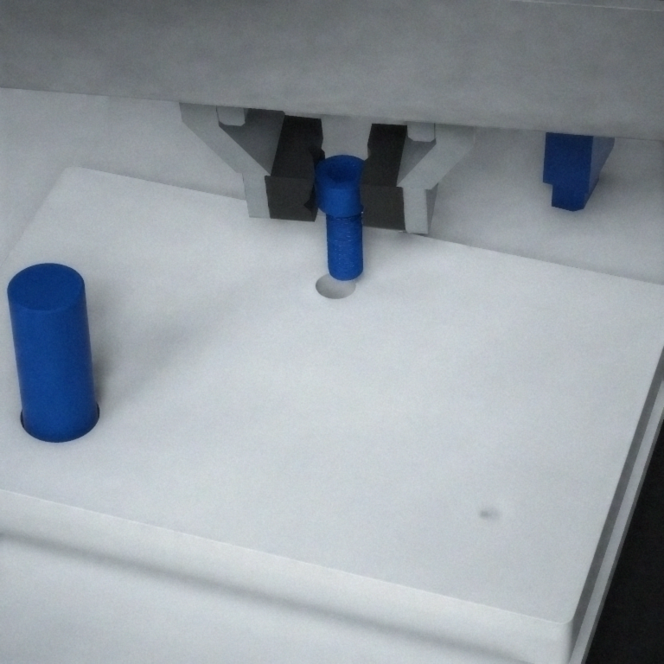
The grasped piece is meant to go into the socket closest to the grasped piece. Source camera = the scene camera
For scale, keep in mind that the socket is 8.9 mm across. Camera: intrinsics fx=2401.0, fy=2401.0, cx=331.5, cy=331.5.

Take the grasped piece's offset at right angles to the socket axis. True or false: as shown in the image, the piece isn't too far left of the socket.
True
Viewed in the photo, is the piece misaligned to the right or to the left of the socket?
Right
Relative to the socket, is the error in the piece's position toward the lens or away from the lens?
Away from the lens
